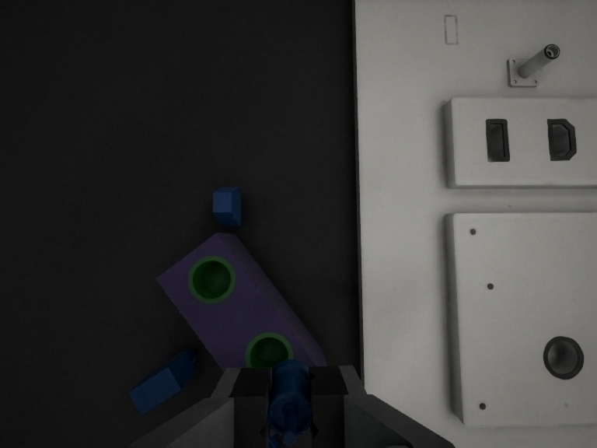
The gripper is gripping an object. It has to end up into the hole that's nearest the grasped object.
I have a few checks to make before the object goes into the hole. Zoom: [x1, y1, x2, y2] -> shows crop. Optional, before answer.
[220, 240, 420, 440]
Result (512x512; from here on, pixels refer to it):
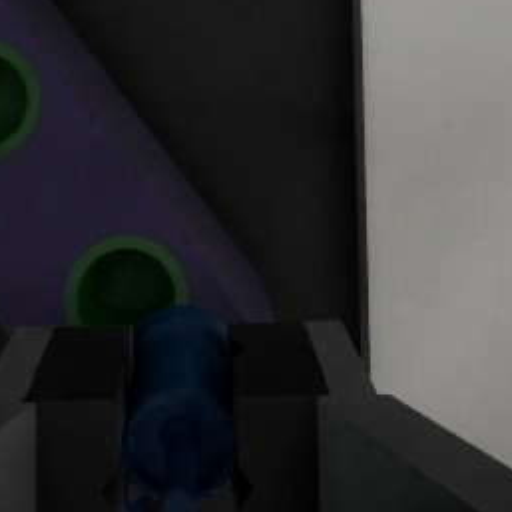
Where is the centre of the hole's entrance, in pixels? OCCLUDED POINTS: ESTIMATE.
[126, 298]
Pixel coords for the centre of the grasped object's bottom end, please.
[181, 354]
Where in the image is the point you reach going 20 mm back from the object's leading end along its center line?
[178, 487]
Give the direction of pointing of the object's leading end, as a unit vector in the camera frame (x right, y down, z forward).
[-0.02, -0.03, 1.00]
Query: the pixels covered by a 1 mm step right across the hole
5.7
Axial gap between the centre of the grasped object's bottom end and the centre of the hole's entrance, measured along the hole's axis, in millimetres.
23.0 mm
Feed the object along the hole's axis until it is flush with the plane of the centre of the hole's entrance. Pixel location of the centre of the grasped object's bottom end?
[183, 276]
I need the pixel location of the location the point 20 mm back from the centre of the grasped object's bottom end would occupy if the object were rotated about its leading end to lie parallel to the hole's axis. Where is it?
[178, 468]
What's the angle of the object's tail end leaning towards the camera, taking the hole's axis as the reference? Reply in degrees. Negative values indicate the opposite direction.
-6
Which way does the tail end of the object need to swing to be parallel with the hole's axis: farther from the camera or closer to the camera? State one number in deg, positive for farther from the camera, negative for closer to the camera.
-6
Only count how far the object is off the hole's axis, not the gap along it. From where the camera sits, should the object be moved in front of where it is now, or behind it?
behind
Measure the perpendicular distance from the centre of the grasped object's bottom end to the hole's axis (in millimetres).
10.6 mm
